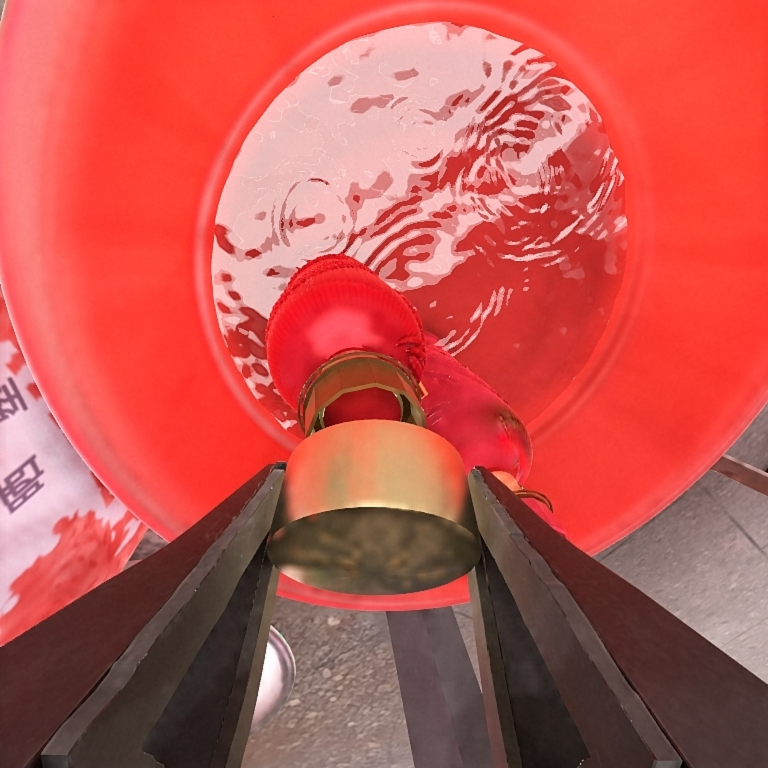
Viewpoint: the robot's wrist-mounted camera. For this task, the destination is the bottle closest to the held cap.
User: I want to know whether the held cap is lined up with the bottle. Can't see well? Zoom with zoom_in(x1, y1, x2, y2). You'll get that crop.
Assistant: zoom_in(150, 310, 480, 640)
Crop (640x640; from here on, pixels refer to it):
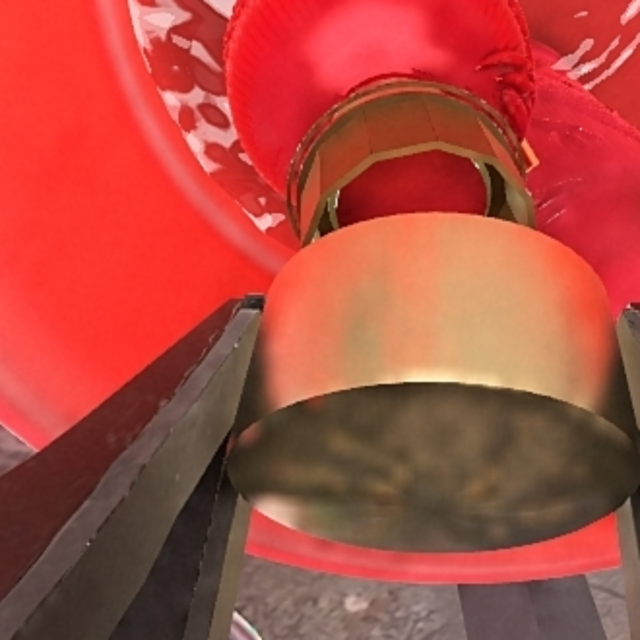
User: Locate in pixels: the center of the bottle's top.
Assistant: [424, 249]
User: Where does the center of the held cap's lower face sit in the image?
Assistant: [438, 322]
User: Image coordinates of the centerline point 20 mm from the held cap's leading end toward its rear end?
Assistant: [435, 467]
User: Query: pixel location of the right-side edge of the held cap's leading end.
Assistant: [610, 310]
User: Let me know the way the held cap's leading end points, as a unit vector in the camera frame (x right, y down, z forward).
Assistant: [0.00, -0.68, 0.73]
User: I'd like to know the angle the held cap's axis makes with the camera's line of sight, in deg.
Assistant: 57 deg
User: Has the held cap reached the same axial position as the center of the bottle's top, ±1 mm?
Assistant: No
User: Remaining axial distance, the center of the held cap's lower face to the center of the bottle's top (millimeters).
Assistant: 25.4 mm
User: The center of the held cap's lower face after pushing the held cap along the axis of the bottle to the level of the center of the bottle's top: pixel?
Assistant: [414, 224]
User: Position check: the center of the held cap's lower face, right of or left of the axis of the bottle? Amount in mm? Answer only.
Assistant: Left, 0.6 mm
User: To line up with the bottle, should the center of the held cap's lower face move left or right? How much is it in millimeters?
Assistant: Right, 0.6 mm
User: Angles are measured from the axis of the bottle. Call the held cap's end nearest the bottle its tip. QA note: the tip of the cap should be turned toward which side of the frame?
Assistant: Left
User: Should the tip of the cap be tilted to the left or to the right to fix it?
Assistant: The tip should be tilted to the left.
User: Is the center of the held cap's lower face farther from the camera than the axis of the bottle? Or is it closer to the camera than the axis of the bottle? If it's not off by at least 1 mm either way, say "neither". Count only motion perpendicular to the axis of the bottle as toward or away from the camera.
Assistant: Closer
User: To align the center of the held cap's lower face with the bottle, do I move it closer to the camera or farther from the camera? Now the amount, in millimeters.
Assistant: Farther, 5.6 mm
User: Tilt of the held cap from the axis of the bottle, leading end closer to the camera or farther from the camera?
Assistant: Closer
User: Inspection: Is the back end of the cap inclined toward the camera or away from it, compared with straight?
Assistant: The back end is inclined 15° away from the camera.
